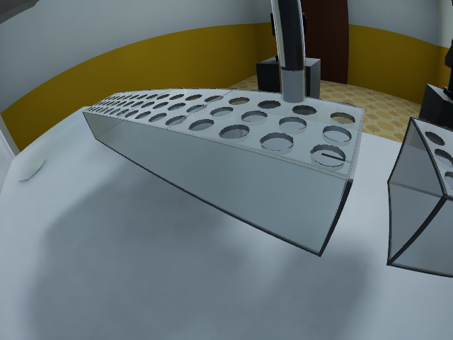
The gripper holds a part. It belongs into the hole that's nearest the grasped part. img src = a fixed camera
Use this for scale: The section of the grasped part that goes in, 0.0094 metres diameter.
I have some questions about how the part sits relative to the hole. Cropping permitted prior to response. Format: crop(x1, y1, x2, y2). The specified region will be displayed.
crop(200, 0, 370, 170)
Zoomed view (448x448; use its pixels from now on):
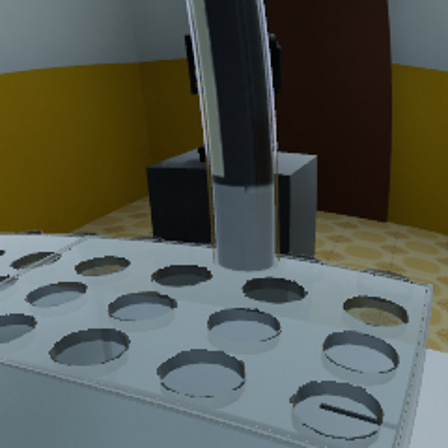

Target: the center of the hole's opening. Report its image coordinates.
(244, 324)

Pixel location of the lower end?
(246, 261)

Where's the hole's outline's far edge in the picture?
(244, 308)

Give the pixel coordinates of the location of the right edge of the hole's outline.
(281, 327)

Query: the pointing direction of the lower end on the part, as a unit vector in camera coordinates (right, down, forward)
[0.17, 0.76, 0.63]

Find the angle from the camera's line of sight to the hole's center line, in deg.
63°

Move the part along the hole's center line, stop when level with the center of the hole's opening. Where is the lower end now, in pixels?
(245, 330)

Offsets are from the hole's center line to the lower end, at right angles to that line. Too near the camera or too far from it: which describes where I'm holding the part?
Too near the camera.

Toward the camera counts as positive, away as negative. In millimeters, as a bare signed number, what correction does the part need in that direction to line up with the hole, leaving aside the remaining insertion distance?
-1.8
